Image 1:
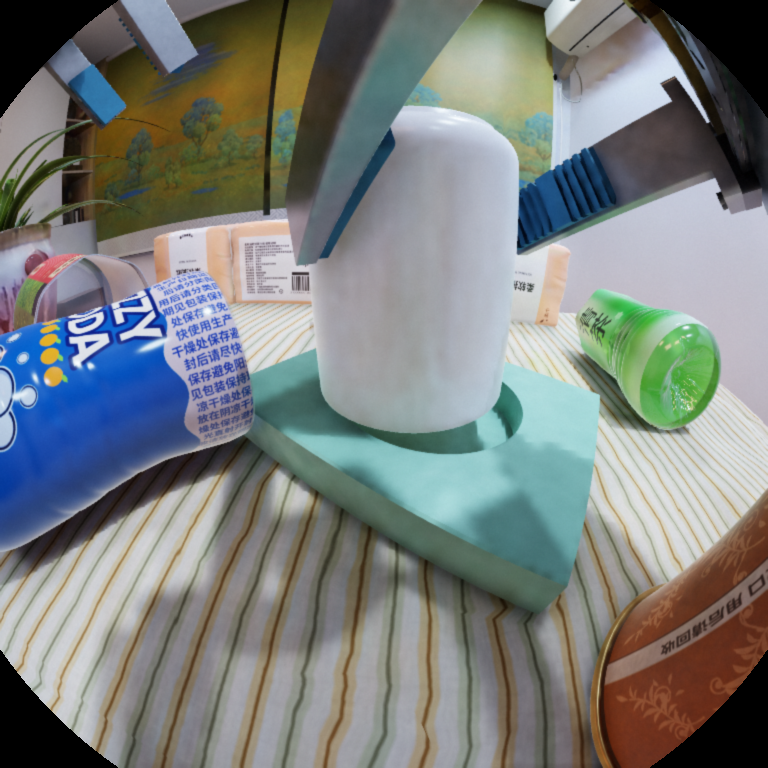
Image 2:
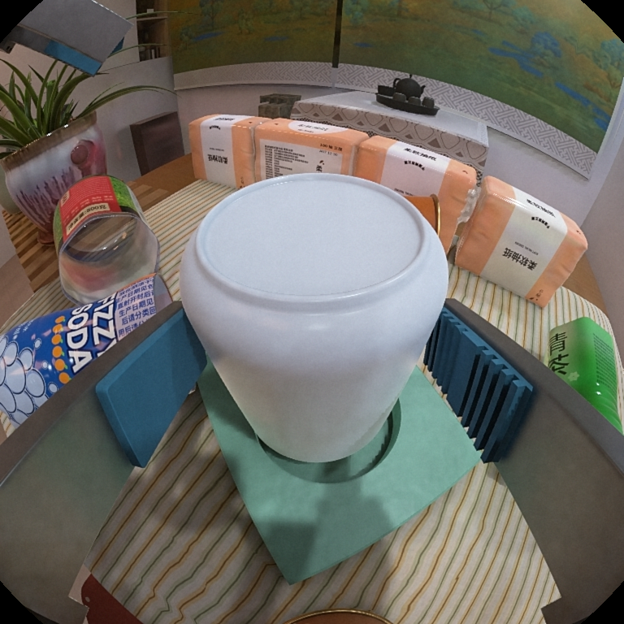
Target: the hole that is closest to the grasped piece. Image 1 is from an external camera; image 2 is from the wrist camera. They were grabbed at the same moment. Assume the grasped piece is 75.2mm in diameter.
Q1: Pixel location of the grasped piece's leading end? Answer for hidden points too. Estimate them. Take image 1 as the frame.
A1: (410, 378)
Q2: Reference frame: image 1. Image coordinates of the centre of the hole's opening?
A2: (431, 392)
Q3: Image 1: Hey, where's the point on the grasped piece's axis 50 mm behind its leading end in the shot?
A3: (412, 257)
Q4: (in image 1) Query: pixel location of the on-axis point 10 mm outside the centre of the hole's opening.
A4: (435, 371)
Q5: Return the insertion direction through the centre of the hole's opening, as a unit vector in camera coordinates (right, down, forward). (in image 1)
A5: [-0.06, 0.88, 0.48]
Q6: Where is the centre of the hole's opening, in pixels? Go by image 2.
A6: (328, 407)
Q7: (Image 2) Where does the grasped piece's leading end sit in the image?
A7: (316, 390)
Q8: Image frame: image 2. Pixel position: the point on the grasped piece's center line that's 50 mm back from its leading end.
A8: (315, 331)
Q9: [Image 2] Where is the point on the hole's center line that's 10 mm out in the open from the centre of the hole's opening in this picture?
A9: (330, 400)
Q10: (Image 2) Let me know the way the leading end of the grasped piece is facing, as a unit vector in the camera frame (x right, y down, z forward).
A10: [0.03, 0.65, 0.76]
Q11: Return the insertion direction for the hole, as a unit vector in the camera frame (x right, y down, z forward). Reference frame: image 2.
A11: [-0.05, 0.64, 0.77]
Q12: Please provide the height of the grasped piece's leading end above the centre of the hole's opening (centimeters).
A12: 0.4 cm
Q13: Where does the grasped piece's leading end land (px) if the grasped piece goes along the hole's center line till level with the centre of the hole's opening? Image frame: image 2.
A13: (316, 393)
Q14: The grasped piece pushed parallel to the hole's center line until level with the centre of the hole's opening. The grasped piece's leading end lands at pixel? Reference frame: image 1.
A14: (410, 386)
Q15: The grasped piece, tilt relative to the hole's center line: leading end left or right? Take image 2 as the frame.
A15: Right
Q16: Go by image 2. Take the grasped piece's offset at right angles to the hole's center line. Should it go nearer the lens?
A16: Yes
